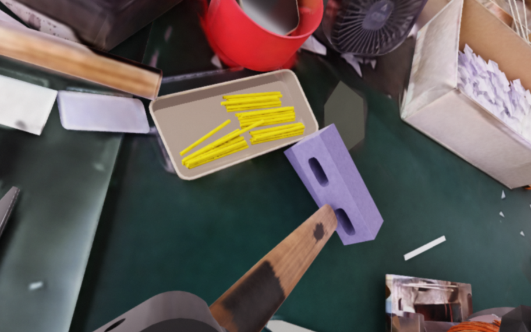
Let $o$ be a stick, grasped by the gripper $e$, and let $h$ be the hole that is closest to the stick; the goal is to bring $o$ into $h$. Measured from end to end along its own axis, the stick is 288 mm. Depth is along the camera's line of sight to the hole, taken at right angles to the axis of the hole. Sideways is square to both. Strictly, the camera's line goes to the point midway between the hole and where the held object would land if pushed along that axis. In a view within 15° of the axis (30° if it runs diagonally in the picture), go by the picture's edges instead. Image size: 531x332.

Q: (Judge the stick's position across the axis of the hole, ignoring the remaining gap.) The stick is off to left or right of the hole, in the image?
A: Left
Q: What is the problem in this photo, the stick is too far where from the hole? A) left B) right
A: A
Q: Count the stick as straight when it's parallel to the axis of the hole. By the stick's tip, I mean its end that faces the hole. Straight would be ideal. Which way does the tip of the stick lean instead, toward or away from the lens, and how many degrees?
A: Away from the lens, 9°
